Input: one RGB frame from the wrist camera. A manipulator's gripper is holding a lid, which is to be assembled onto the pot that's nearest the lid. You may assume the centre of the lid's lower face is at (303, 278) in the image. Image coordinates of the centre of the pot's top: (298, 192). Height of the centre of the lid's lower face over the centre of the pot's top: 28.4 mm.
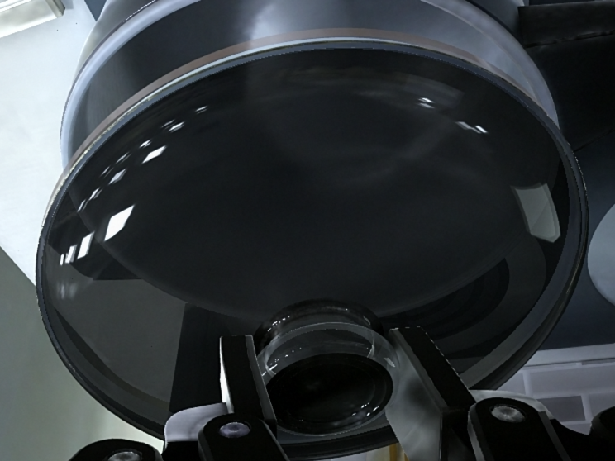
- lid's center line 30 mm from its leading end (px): (323, 376)
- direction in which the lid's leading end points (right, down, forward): [-0.04, -0.72, 0.69]
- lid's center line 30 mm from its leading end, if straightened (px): (299, 389)
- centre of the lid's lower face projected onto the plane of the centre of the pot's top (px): (307, 190)

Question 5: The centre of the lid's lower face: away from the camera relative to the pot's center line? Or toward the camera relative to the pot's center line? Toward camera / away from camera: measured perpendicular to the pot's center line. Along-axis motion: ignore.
toward

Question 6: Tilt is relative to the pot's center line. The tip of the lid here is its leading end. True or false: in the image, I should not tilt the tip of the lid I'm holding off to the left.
True

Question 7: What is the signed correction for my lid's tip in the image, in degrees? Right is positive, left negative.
9°

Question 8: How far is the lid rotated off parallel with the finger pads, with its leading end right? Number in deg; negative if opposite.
1

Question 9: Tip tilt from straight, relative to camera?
9° away from the camera.
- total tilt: 13°
